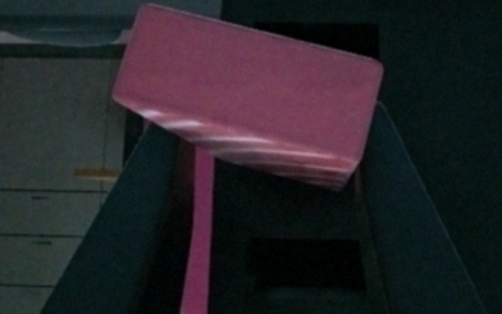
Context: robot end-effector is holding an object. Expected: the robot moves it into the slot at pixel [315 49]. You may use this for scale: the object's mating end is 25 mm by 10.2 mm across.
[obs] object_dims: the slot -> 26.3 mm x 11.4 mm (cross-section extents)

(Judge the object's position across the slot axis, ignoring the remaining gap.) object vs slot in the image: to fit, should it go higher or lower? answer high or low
high
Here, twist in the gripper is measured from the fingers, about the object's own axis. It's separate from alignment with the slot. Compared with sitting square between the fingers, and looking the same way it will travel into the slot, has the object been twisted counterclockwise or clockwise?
clockwise
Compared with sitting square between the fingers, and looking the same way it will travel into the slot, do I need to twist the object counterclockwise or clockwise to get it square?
counterclockwise
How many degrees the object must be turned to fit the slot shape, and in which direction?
13° counterclockwise
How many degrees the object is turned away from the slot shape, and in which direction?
13° clockwise
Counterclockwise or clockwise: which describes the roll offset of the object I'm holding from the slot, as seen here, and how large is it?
Clockwise, 13°.
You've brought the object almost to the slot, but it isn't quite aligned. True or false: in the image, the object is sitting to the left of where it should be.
True
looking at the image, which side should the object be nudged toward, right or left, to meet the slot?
right
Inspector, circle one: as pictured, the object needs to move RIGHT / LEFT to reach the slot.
Right
